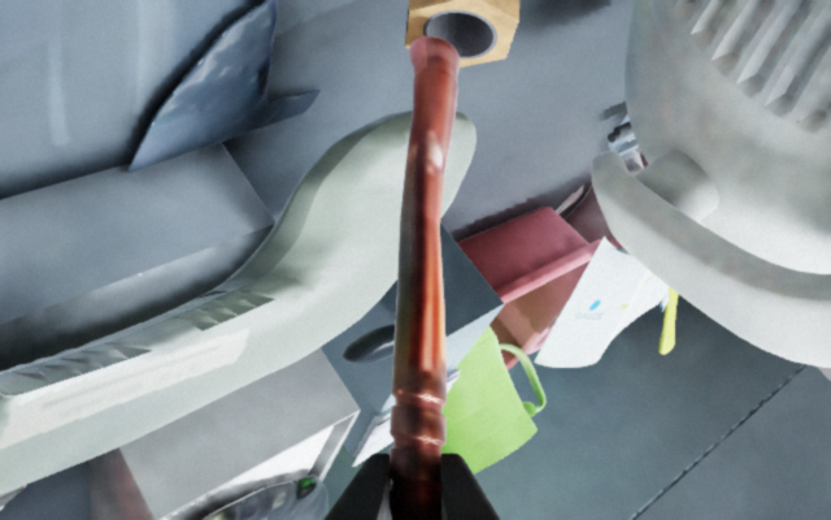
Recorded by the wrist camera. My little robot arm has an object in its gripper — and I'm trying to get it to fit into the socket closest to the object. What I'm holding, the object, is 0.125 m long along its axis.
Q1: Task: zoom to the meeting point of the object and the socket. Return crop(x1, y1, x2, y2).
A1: crop(230, 0, 570, 340)
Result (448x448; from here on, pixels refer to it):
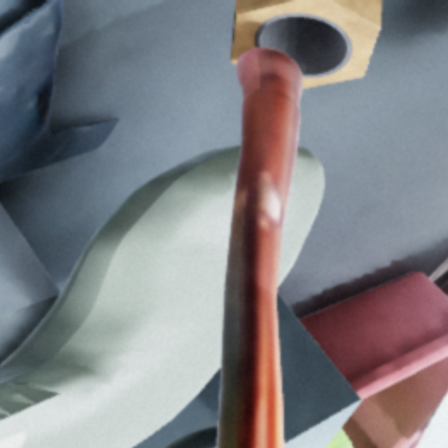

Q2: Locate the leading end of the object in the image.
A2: (269, 66)

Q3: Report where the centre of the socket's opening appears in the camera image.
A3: (302, 47)

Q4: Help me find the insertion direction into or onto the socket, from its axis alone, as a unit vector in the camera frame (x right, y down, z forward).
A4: [0.08, -0.95, 0.29]

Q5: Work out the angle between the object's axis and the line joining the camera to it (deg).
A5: 52°

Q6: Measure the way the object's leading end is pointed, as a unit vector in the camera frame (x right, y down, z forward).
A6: [0.05, -0.93, 0.37]

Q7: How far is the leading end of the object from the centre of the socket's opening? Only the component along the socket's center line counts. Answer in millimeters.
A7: 3.6 mm

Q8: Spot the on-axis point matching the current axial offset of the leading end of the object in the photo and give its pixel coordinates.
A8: (301, 67)

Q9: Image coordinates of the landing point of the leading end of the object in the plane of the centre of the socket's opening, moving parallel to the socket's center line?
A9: (271, 46)

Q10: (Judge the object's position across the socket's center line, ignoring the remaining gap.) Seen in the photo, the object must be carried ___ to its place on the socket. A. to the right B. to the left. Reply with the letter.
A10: A

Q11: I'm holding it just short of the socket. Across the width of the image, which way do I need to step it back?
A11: To the right.

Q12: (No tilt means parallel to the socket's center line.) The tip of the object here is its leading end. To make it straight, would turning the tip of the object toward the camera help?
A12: Yes

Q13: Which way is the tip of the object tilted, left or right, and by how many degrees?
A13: Left, 2 degrees
